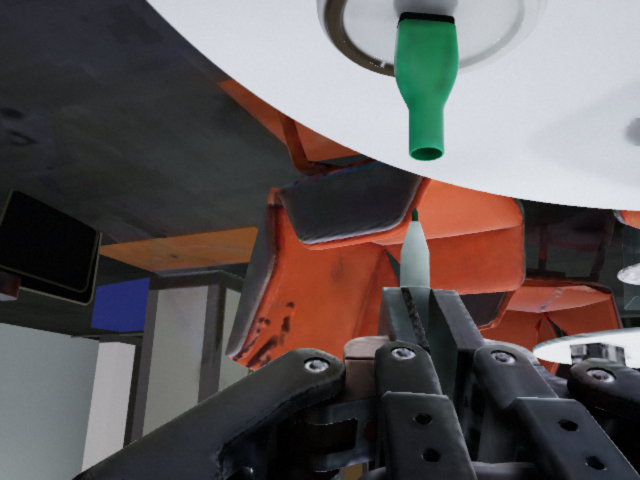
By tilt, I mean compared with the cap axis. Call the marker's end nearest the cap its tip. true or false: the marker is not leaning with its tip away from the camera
true

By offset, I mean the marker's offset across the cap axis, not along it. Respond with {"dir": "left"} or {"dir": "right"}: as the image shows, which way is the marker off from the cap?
{"dir": "left"}

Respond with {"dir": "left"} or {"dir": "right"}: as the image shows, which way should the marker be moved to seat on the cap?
{"dir": "right"}
